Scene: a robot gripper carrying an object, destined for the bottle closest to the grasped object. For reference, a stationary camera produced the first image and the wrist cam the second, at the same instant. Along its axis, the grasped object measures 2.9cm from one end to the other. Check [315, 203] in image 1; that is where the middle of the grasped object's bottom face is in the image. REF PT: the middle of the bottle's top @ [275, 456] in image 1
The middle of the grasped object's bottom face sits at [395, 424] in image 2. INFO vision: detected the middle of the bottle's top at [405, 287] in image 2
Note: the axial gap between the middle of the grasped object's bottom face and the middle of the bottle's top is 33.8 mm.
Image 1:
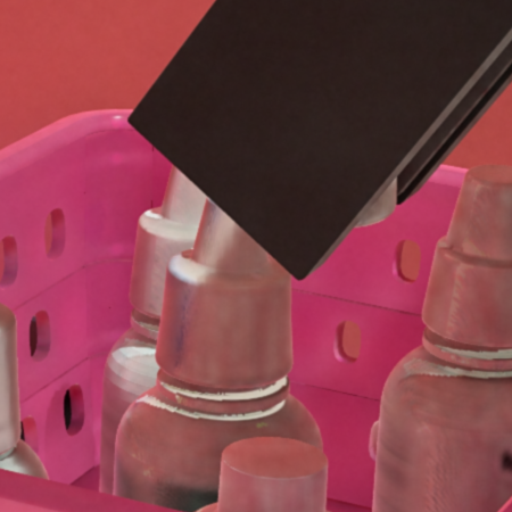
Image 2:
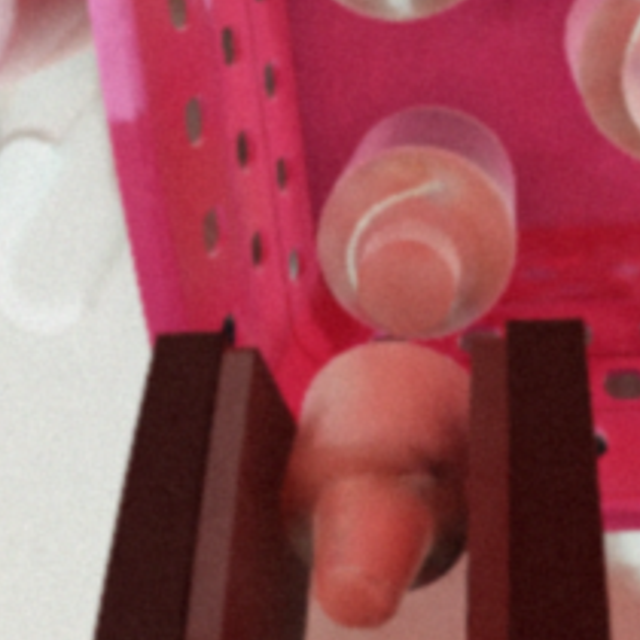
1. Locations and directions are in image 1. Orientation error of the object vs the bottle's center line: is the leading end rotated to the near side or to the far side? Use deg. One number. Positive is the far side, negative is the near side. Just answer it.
1

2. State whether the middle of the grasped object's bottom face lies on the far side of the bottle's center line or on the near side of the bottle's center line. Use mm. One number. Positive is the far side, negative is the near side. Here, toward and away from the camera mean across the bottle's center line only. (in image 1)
1

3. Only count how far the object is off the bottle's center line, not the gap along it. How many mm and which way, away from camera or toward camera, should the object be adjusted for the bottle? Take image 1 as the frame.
1 mm toward the camera.

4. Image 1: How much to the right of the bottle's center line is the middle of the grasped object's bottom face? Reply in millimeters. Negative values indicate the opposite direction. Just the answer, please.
3

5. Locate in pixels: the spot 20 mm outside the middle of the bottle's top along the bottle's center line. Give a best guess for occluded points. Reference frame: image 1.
[285, 309]

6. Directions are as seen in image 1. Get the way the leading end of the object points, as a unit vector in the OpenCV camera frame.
[-0.07, 0.93, 0.37]

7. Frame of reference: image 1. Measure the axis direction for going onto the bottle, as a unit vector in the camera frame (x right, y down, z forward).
[-0.06, 0.94, 0.35]

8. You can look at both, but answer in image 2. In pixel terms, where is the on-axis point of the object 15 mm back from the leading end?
[377, 505]

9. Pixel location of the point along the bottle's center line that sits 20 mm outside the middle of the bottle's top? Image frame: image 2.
[389, 350]

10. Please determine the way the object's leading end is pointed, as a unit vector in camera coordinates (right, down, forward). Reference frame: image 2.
[0.08, -0.46, 0.88]

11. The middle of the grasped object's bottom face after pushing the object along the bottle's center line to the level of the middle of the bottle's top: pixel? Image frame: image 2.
[420, 302]

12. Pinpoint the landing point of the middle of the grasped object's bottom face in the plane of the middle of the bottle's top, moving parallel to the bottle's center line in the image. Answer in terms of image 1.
[297, 455]
